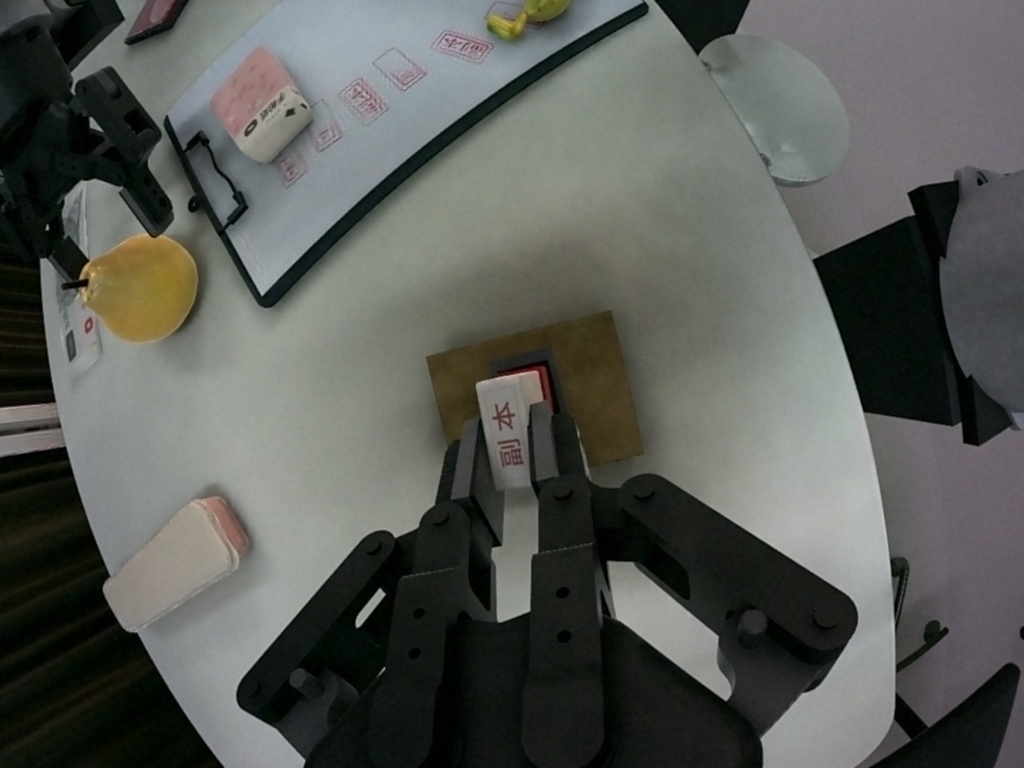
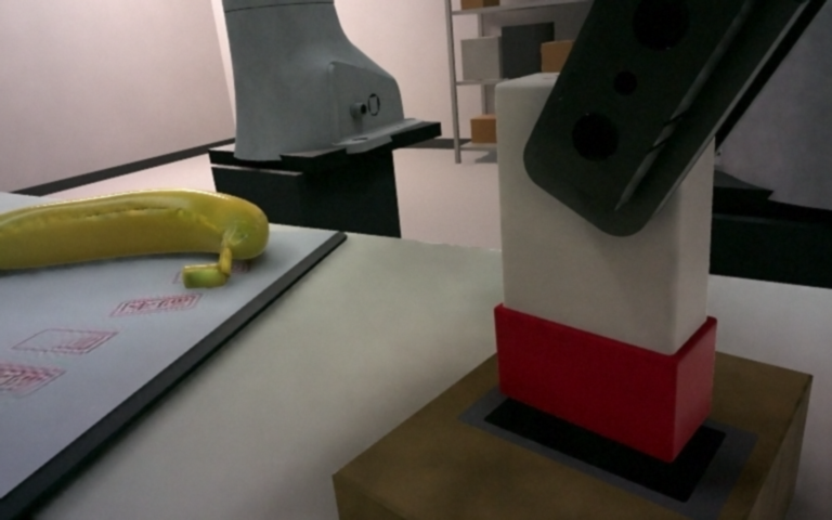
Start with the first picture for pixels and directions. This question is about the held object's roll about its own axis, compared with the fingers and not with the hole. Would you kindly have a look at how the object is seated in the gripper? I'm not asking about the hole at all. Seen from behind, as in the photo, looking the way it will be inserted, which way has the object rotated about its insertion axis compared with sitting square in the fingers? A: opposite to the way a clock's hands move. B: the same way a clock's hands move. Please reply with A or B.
B
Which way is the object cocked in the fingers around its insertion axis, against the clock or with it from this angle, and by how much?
With the clock, 5°
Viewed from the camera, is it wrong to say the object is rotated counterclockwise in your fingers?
Yes
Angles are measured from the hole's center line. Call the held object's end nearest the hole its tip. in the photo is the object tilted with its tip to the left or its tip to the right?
right
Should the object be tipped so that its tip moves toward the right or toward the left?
Its tip should move toward the left.
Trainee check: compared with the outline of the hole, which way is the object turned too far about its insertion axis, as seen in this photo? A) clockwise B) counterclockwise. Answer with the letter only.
A
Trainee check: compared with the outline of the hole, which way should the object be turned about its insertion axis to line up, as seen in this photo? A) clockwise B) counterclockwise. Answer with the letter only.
B
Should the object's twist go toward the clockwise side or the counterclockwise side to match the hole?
counterclockwise
